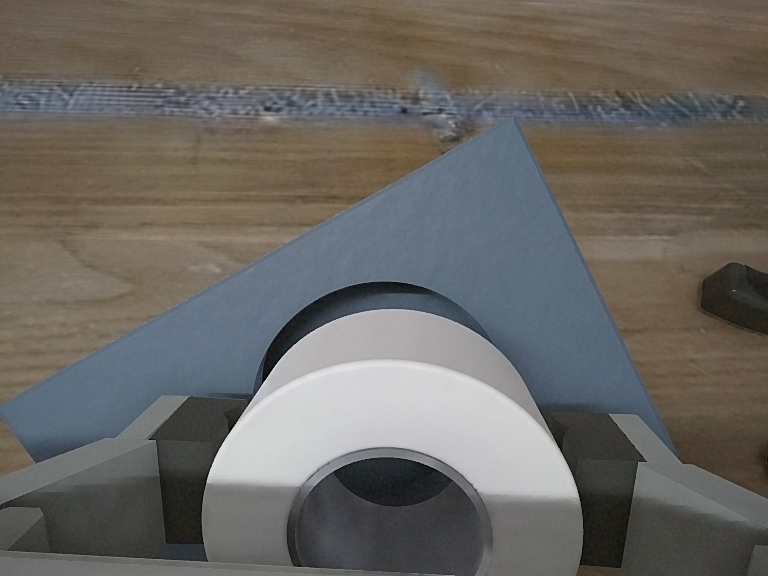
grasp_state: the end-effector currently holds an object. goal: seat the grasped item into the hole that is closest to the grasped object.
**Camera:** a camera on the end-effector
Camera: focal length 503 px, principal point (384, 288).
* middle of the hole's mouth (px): (382, 408)
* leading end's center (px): (394, 445)
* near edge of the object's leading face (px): (358, 311)
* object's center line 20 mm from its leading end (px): (390, 517)
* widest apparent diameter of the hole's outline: 258 px
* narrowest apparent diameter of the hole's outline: 242 px
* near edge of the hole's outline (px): (351, 285)
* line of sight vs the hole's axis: 22 degrees
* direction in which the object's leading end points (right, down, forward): [0.05, -0.23, 0.97]
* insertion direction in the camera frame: [-0.10, -0.14, 0.98]

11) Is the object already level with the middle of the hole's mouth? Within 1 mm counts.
no
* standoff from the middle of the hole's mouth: 12.6 mm
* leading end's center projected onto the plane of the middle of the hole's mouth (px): (387, 418)

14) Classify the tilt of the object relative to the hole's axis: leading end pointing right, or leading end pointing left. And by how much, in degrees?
right, 9 degrees

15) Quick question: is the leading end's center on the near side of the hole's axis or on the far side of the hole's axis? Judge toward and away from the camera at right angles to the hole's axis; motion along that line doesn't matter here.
far side

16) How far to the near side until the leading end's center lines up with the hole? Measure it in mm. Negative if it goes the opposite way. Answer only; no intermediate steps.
2.3

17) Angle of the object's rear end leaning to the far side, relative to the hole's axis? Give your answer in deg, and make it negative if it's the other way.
3
